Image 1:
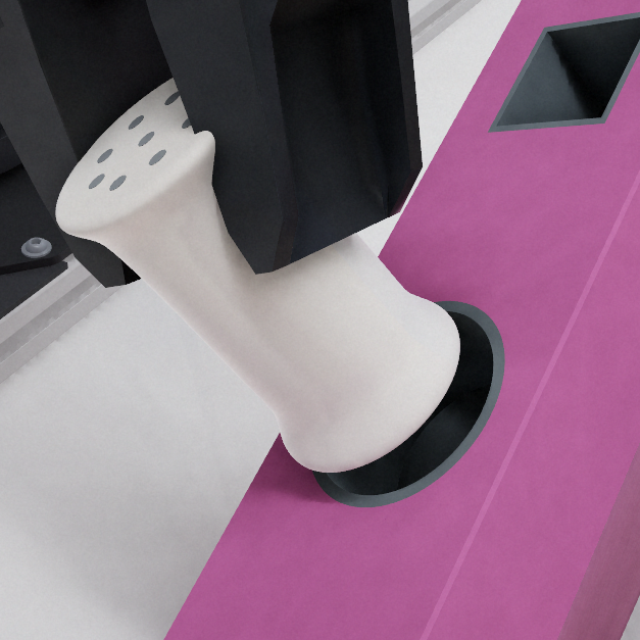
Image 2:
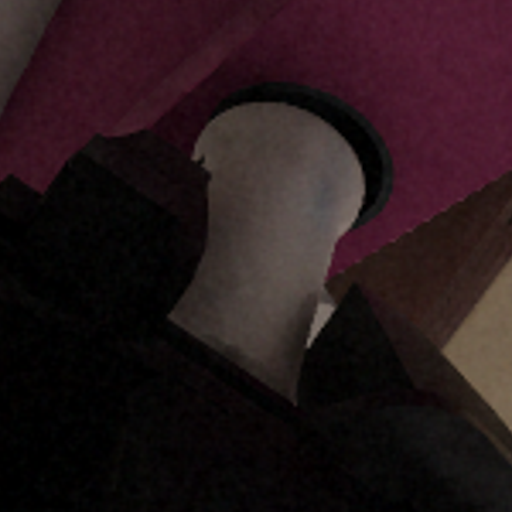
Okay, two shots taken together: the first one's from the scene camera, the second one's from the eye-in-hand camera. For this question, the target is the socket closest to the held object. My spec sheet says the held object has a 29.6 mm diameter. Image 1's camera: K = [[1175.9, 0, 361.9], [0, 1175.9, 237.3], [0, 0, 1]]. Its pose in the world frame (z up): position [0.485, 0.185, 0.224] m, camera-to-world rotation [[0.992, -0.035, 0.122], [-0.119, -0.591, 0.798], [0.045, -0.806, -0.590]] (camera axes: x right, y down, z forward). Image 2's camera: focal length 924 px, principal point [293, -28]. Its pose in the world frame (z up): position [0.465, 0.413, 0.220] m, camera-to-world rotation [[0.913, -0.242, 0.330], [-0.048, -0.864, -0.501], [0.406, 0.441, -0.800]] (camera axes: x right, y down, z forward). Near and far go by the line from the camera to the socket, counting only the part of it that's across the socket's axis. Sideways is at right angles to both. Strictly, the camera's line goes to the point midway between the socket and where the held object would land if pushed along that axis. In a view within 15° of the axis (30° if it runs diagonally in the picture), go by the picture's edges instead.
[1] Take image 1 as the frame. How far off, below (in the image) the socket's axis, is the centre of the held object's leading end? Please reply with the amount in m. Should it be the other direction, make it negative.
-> 0.002
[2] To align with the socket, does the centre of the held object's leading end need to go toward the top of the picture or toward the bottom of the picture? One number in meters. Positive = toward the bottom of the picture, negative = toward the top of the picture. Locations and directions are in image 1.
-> -0.002
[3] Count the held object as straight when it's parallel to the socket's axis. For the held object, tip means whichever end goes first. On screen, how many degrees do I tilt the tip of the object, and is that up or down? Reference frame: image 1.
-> 5°, up
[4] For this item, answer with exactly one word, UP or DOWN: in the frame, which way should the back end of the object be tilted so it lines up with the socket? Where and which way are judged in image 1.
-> DOWN
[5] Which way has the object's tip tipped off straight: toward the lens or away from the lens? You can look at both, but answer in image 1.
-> Toward the lens, by 3°.
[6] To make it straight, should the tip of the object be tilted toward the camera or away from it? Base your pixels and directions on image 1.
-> The tip should be tilted 3° away from the camera.
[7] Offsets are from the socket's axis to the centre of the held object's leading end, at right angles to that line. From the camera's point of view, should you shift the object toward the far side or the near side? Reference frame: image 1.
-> The near side
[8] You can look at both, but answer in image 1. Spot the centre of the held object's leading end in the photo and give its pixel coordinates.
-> [373, 387]
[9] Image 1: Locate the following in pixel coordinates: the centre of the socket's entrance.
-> [402, 399]
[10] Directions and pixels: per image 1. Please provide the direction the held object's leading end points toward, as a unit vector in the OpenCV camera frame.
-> [0.57, 0.67, 0.47]
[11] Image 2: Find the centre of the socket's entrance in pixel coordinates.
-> [296, 161]
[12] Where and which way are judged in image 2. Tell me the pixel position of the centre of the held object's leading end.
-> [278, 174]
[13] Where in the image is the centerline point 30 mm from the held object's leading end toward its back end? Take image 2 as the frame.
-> [227, 304]
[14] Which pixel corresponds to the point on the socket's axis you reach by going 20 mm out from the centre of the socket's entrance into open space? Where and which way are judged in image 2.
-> [262, 247]
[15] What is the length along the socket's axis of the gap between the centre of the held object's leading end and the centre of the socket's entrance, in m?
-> 0.004 m
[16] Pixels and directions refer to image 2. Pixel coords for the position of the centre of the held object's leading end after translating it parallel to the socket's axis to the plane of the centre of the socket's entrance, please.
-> [285, 157]
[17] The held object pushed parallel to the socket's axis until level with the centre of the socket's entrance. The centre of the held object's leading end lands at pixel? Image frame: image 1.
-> [390, 403]
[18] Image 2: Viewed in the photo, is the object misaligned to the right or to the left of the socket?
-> Left
